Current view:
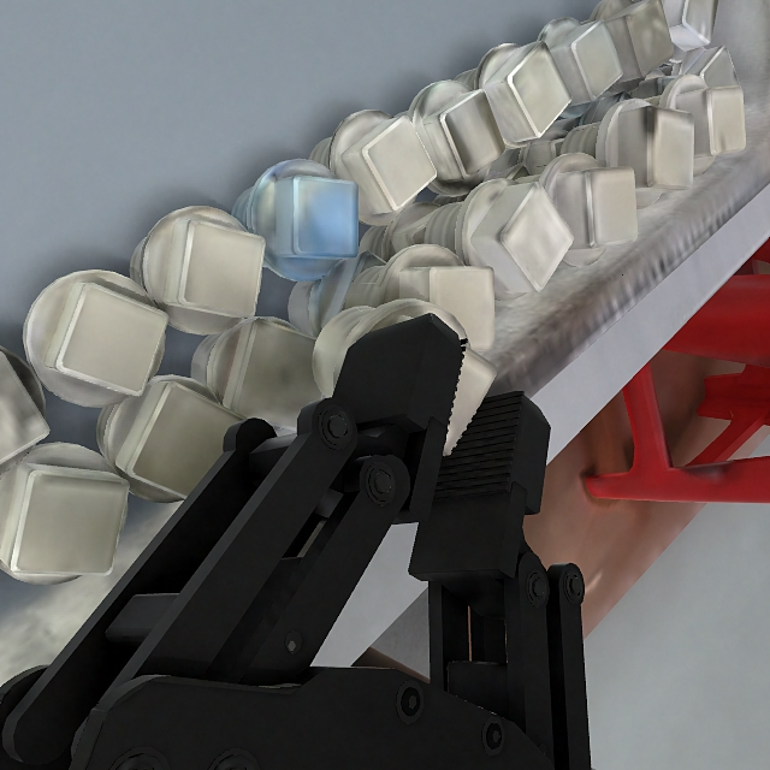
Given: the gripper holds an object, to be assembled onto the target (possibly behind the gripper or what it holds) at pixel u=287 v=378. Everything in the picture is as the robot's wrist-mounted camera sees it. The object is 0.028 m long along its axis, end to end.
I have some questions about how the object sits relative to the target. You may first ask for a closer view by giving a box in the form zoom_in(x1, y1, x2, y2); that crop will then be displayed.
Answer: zoom_in(150, 210, 440, 500)
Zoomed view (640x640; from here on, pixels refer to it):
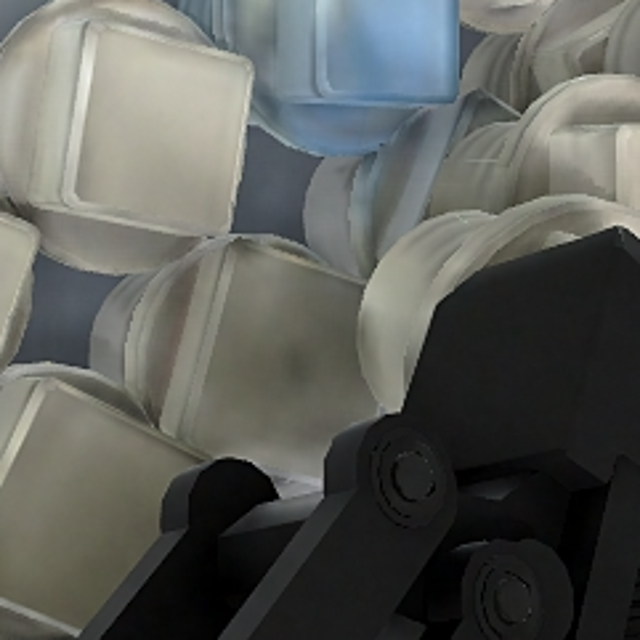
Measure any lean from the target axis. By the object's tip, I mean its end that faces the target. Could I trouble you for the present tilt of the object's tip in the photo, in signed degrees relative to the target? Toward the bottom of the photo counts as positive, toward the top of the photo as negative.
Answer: -11°
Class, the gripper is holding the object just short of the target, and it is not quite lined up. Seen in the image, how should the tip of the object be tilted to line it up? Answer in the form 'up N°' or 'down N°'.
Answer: down 11°
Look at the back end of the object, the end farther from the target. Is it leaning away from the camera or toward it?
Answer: Toward it
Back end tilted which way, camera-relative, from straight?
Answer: Toward the camera.
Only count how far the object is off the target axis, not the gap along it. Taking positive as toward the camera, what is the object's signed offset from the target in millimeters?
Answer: -1.4 mm
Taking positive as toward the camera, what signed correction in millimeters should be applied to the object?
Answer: +1.4 mm
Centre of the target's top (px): (301, 369)
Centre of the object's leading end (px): (452, 320)
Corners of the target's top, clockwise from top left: (235, 232), (414, 293), (364, 498), (178, 451)
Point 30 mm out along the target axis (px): (487, 392)
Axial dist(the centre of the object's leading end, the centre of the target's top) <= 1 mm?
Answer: No
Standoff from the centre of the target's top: 22.0 mm
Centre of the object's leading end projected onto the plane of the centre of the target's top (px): (320, 310)
